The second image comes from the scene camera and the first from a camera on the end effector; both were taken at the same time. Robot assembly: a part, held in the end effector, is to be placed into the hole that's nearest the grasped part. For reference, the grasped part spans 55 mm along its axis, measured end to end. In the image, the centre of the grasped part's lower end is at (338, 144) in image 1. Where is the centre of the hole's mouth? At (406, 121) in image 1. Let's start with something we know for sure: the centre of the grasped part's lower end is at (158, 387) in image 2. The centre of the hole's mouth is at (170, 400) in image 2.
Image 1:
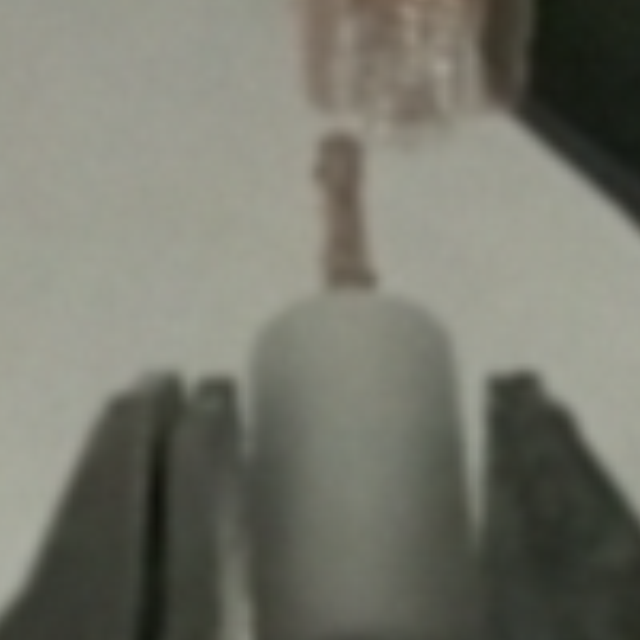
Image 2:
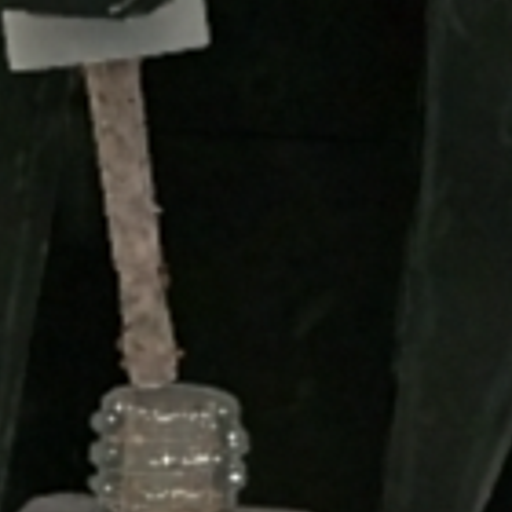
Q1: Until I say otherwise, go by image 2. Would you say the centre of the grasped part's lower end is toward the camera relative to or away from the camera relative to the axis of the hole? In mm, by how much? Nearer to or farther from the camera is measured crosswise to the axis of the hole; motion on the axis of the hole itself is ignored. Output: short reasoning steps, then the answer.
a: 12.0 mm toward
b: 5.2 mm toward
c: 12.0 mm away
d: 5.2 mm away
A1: Image 2: leading end at (158, 387), hole at (170, 400)
Image 1: leading end at (338, 144), hole at (406, 121)
Let g be the gap along the axis, d the offset away from image 2's camera, and s the offset to the right in image 2
s ≈ -0.9 mm
In image 2 it looks 1.0 mm out along the axis: 0.96 g + 0.27 d = 1.0
In image 1 it looks -5.3 mm across the axis (right is positive): 0.98 d + 0.22 s = -5.3
Solving: g = 2.5 mm, d = -5.2 mm
=> b

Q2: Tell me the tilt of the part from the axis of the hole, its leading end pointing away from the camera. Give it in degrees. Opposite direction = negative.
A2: -7

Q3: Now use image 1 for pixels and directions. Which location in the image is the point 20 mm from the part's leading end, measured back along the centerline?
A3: (348, 319)

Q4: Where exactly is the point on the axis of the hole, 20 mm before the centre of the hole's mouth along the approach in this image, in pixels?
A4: (398, 324)

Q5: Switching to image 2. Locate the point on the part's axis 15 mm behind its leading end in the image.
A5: (132, 189)

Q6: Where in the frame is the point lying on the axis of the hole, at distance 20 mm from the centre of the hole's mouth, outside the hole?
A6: (176, 144)

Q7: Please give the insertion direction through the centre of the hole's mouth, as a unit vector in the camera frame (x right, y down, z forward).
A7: [-0.04, 0.98, 0.18]

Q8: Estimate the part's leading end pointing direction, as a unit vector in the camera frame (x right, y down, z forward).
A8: [0.13, 0.99, 0.07]

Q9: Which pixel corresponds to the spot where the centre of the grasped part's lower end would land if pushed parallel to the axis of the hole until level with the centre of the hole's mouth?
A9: (158, 419)

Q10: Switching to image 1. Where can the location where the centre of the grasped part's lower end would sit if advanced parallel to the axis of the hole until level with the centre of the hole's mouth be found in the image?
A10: (339, 121)

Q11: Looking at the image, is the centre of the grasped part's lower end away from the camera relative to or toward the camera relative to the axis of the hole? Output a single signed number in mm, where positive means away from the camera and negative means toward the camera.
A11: +0.4

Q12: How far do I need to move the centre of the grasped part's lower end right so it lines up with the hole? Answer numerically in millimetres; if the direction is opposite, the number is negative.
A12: +5.3

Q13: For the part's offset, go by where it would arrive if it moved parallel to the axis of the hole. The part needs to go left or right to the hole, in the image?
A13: Right
